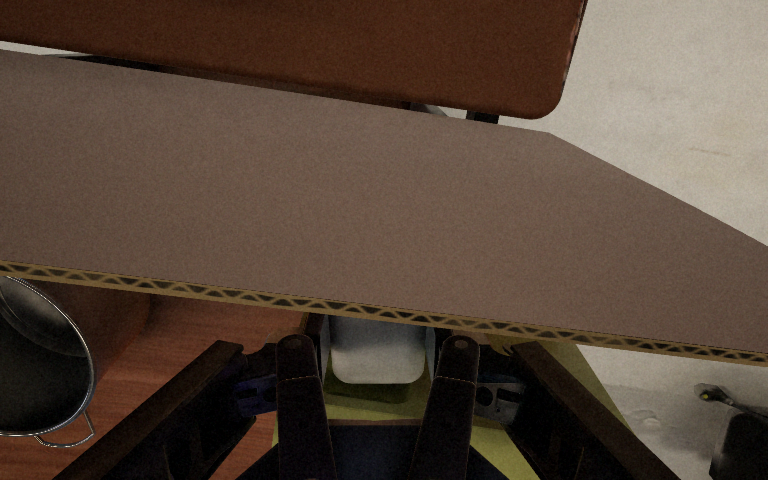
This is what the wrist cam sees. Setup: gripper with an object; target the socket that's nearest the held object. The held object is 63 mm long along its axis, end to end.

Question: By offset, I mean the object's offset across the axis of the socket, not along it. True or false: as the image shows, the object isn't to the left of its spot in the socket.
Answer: True

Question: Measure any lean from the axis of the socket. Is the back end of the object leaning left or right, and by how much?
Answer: Left, 9°

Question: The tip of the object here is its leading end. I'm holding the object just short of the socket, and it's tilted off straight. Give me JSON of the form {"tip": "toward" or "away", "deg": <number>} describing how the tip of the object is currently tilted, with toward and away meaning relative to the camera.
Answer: {"tip": "away", "deg": 14}

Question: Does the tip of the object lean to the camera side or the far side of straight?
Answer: It leans to the far side, by 14°.

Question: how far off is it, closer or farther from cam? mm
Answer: farther, 2.4 mm
